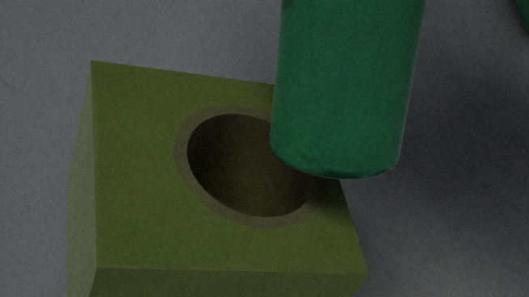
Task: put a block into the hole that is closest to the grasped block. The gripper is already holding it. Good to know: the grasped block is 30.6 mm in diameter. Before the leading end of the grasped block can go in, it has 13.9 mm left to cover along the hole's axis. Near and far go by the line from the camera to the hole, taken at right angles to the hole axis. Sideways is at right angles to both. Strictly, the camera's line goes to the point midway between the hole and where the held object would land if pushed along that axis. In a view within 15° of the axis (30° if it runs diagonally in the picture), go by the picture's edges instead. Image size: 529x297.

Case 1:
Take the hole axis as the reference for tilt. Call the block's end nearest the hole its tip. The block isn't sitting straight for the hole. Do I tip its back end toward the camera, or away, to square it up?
Toward

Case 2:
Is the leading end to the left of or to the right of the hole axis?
Right

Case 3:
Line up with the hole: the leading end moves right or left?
Left
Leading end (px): (333, 153)
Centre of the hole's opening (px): (251, 162)
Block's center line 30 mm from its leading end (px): (349, 25)
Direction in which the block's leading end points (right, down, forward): [-0.08, 0.90, 0.44]
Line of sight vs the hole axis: 46°
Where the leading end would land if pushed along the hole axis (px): (311, 190)
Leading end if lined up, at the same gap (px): (270, 123)
